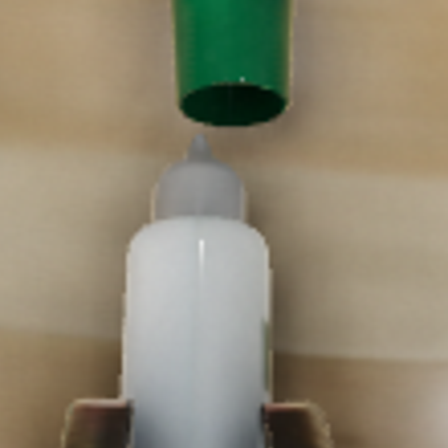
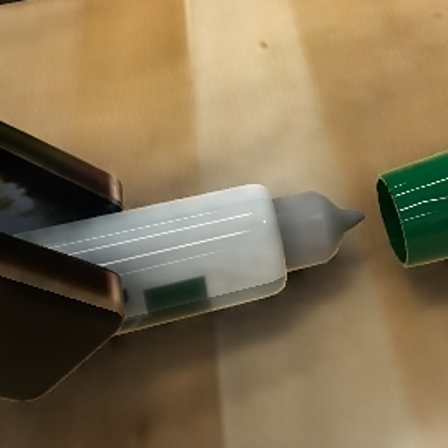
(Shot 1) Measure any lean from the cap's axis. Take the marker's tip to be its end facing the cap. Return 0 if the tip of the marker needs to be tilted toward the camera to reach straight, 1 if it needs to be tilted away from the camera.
0

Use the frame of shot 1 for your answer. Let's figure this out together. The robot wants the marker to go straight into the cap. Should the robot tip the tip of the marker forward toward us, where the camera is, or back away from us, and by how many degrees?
Forward toward us, 5 degrees.

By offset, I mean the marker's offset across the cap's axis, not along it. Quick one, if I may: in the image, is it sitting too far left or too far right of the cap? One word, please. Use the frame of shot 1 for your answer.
left

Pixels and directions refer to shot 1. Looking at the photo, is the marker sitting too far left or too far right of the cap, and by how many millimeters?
Too far left, 4.3 mm

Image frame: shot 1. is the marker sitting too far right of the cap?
no

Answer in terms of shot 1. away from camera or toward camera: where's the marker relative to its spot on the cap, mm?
away from camera, 2.1 mm

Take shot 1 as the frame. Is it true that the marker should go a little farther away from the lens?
No

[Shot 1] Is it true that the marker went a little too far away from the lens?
Yes
